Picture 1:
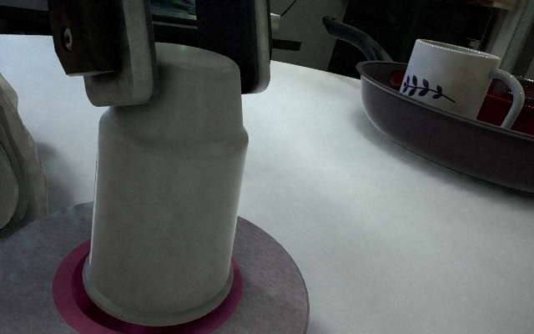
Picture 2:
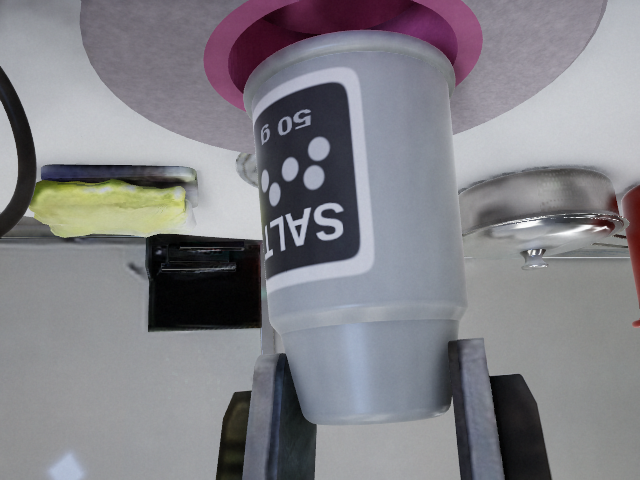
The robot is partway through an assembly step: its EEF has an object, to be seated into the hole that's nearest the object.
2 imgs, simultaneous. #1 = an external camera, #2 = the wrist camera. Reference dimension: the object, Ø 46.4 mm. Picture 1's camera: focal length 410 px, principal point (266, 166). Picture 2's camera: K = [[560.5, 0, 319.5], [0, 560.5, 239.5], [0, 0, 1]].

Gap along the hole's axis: 3.0 mm
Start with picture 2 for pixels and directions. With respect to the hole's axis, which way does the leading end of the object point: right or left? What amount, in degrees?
Left, 1°
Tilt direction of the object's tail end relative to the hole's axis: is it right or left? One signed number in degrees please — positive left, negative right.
-1
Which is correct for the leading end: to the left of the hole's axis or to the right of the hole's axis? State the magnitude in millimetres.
Right, 0.9 mm
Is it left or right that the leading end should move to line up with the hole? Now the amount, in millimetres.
Left, 0.9 mm
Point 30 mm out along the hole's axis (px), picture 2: (352, 198)
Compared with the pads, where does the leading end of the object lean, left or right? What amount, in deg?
0°
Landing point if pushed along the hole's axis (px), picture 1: (160, 280)
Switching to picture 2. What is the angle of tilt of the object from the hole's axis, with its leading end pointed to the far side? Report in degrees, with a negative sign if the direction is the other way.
0
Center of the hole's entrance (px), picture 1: (153, 275)
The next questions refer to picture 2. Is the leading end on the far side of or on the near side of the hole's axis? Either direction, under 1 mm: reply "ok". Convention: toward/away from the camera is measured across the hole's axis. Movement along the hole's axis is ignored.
Far side
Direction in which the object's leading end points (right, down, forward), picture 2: [-0.07, -0.97, 0.24]
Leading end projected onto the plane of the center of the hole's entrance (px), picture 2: (346, 75)
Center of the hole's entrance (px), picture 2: (342, 68)
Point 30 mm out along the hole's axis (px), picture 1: (160, 196)
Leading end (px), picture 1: (161, 273)
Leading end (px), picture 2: (347, 87)
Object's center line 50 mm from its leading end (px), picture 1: (177, 129)
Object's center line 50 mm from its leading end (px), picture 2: (367, 311)
